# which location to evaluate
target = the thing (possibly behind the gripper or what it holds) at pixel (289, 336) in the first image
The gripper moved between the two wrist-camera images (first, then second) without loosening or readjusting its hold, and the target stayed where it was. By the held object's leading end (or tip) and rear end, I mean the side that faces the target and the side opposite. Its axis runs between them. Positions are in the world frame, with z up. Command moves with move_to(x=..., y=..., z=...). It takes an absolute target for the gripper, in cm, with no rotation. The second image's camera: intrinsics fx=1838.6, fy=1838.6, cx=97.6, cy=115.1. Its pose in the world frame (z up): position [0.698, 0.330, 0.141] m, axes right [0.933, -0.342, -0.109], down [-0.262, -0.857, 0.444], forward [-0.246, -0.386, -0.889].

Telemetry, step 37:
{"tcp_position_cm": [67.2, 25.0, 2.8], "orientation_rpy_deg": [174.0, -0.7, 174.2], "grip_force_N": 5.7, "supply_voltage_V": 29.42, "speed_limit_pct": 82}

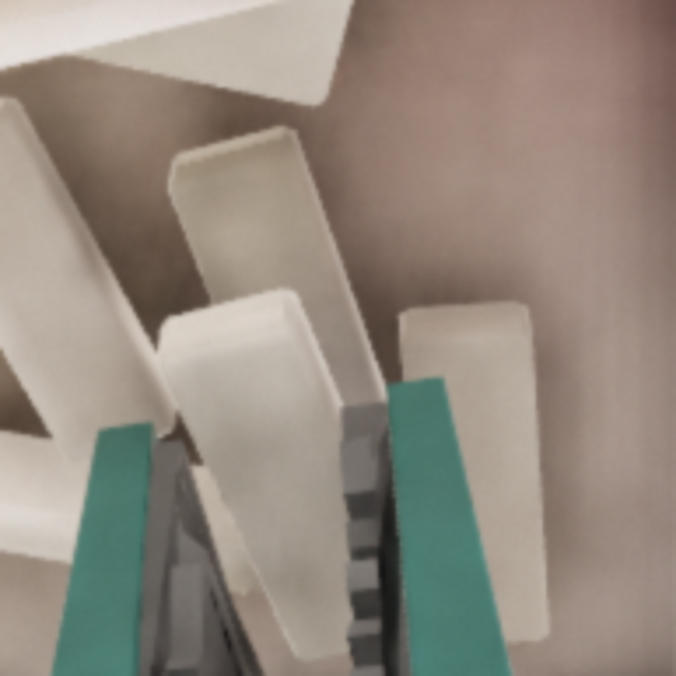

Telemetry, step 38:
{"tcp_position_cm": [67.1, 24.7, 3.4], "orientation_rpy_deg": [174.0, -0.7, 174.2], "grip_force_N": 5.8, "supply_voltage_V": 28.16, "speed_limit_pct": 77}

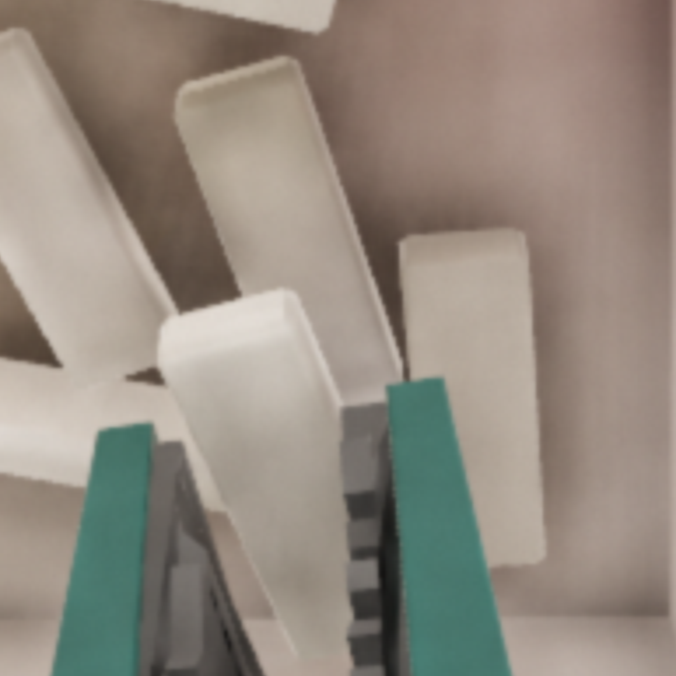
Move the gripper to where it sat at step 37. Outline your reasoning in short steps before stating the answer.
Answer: Now at [67.1, 24.7, 3.4]
Move by [0.1, 0.3, -0.6]
x: 67.1 + 0.1 = 67.2
y: 24.7 + 0.3 = 25.0
z: 3.4 - 0.6 = 2.8
Final answer: move_to(x=67.2, y=25.0, z=2.8)
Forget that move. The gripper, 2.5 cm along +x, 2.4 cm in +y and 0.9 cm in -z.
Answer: move_to(x=69.6, y=27.1, z=2.5)
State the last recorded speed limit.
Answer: 77%
